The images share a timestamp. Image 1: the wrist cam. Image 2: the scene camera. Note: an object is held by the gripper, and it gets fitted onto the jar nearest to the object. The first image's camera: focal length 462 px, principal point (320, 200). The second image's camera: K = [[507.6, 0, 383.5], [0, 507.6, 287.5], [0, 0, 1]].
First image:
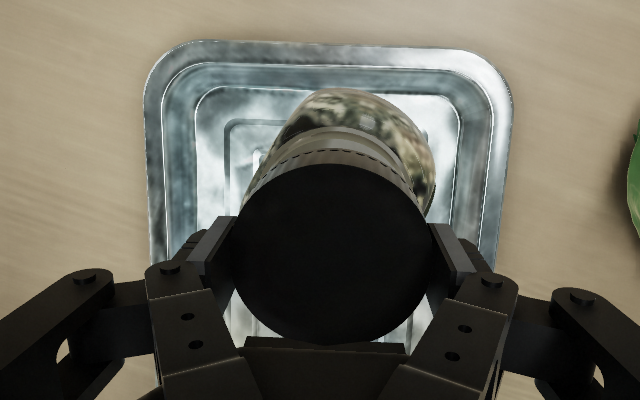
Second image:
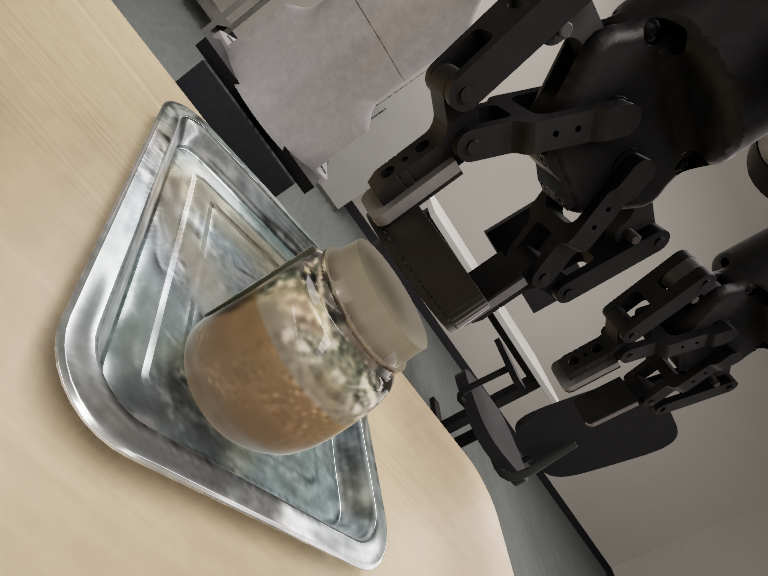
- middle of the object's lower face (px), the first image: (331, 237)
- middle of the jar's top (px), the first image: (333, 215)
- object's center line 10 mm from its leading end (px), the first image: (331, 250)
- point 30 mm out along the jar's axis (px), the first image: (331, 239)
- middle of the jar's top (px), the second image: (393, 292)
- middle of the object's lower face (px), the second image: (409, 273)
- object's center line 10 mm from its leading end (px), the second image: (428, 259)
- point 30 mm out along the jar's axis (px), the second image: (454, 256)
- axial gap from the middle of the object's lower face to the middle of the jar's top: 9.6 mm
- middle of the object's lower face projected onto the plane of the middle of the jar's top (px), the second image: (391, 284)
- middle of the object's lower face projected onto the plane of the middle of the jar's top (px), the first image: (332, 229)

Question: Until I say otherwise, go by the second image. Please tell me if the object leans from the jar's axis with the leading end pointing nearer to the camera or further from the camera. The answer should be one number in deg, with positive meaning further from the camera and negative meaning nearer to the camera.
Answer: -5

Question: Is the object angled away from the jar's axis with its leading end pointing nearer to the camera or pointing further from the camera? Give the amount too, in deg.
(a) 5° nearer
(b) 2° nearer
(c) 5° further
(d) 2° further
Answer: a

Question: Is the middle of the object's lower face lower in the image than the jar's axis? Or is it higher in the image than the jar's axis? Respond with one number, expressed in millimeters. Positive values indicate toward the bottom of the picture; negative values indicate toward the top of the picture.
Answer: -3.5

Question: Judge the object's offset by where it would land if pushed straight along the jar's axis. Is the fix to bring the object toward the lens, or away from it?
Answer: Toward the lens, 4.4 mm.

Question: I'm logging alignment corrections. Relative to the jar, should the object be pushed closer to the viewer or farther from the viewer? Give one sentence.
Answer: It should be pushed closer to the viewer.

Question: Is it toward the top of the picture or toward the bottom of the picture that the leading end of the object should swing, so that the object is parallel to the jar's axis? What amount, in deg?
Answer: 4° up

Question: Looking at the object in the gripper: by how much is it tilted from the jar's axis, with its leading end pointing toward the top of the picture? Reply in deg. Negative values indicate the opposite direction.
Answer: -4
